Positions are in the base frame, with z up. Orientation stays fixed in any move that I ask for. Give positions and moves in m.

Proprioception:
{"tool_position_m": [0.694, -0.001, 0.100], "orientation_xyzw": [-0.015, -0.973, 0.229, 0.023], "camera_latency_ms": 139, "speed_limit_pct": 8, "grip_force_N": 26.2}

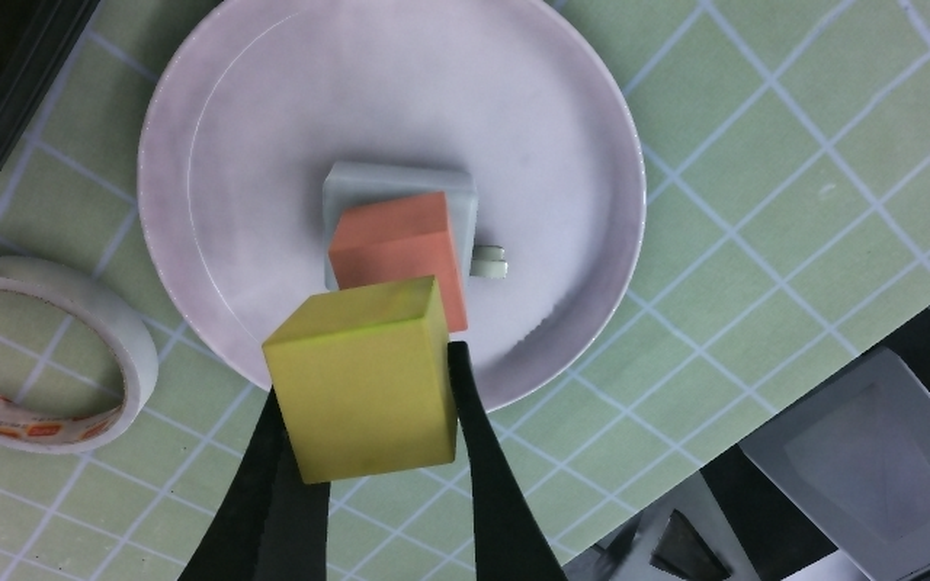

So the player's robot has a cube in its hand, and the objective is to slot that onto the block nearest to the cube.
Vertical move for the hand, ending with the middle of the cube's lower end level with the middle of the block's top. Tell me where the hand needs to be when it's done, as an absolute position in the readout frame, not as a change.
[0.694, -0.001, 0.078]

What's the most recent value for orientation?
[-0.015, -0.973, 0.229, 0.023]
